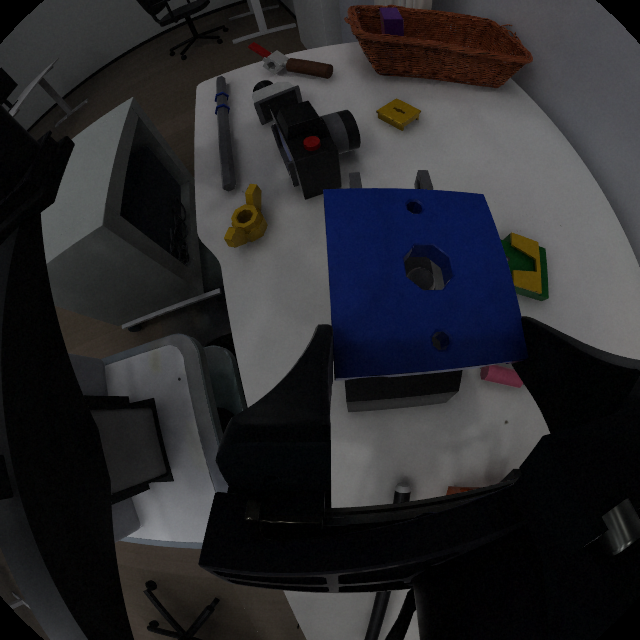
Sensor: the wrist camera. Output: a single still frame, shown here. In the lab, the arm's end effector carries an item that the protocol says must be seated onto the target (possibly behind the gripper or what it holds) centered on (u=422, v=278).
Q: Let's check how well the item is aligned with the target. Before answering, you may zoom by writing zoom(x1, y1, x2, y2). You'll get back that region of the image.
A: zoom(300, 160, 570, 430)
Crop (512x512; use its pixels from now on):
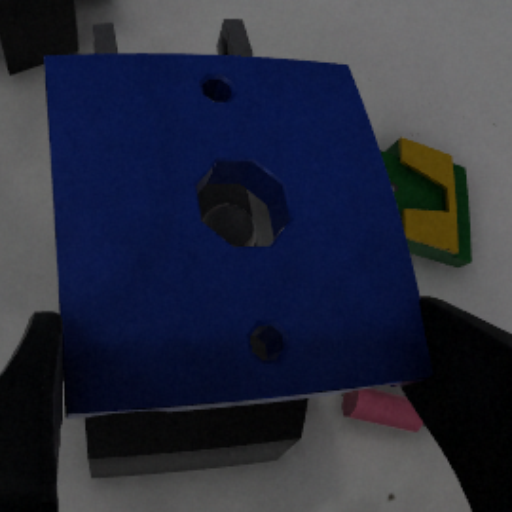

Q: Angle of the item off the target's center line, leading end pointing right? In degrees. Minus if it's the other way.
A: -4

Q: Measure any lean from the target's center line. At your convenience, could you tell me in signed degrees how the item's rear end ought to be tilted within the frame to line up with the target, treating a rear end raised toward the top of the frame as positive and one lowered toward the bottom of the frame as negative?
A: -4°

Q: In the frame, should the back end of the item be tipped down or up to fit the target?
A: down

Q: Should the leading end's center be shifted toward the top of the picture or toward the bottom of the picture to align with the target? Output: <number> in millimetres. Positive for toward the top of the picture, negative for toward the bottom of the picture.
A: 3.6

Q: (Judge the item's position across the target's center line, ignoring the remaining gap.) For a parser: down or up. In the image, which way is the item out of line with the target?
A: down
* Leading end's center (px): (230,223)
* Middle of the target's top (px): (232,225)
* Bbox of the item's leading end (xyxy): [45, 84, 407, 419]
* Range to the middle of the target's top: 15.3 cm
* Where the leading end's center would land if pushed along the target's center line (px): (221,237)
